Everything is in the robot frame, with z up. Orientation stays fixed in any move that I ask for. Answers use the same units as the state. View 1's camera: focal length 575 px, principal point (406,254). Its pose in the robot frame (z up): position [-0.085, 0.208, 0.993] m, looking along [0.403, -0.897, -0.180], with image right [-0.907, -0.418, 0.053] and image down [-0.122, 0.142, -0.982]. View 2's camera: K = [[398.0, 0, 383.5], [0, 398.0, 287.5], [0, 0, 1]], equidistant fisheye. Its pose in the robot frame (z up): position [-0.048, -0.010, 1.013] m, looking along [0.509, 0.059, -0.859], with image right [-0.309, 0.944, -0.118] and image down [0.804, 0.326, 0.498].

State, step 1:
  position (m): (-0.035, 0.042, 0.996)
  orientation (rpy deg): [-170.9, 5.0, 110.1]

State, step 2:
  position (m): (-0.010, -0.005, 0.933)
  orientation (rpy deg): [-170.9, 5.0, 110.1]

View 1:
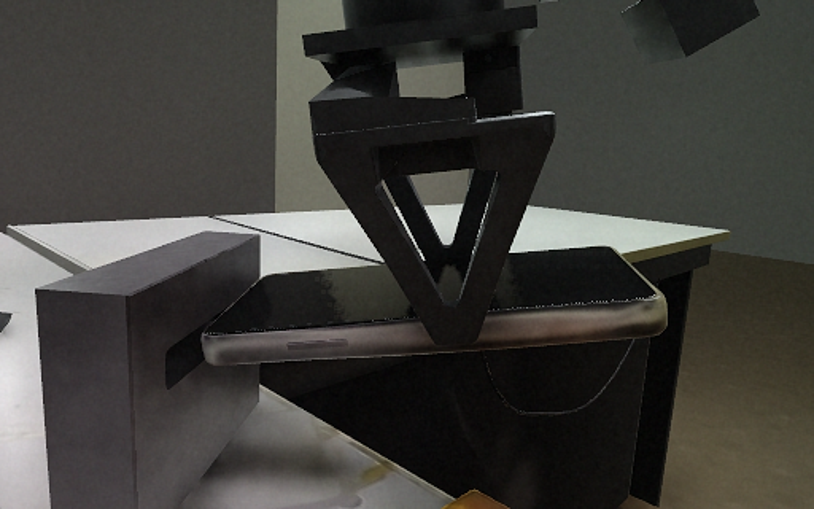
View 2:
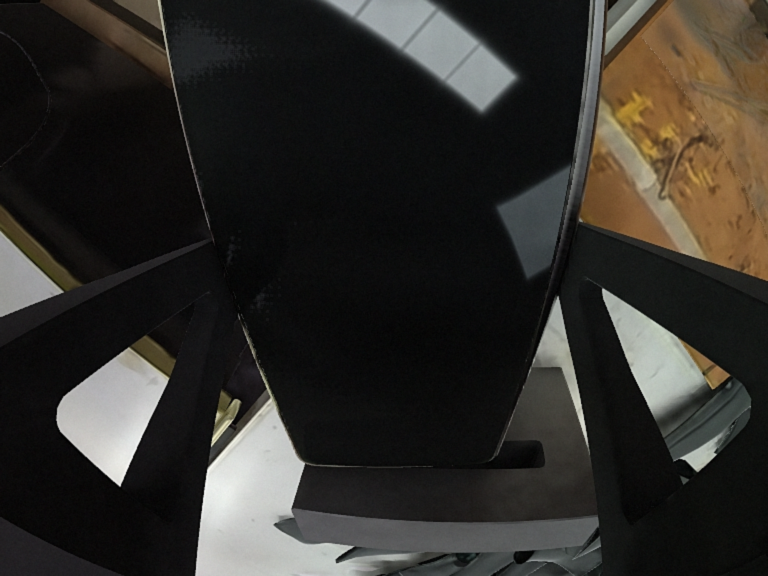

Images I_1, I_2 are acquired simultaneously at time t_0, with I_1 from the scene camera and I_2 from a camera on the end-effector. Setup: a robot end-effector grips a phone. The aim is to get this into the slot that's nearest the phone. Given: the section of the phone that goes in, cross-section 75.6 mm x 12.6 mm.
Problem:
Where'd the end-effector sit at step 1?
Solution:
(-0.035, 0.042, 0.996)
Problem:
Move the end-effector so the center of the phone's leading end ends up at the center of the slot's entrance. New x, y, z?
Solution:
(-0.016, 0.013, 0.931)
